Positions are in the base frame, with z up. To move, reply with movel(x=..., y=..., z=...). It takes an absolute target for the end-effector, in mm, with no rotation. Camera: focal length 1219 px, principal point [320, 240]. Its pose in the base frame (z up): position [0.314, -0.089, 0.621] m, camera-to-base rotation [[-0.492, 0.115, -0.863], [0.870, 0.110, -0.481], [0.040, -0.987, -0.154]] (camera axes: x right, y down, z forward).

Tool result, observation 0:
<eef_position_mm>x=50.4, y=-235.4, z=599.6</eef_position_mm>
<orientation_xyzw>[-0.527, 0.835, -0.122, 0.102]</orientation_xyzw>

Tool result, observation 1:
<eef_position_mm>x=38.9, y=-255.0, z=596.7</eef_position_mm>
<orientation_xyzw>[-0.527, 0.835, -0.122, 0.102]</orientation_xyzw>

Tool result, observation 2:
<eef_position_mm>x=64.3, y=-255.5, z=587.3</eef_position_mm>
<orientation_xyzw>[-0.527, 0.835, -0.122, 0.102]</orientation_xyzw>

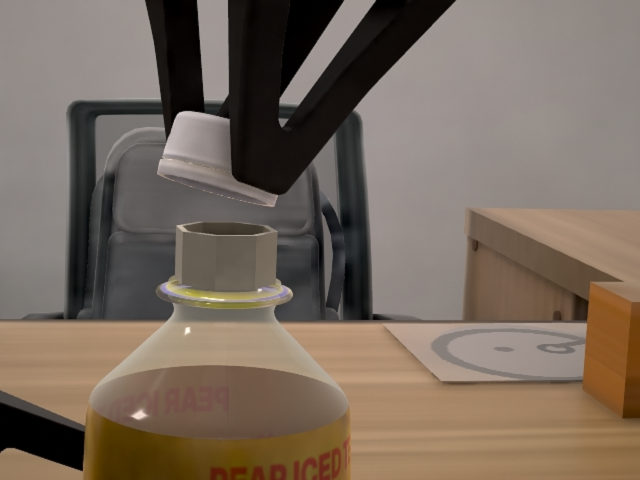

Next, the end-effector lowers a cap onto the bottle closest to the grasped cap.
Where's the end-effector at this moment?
x=64.3, y=-255.5, z=587.3
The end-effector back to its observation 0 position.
movel(x=50.4, y=-235.4, z=599.6)
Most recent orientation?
[-0.527, 0.835, -0.122, 0.102]
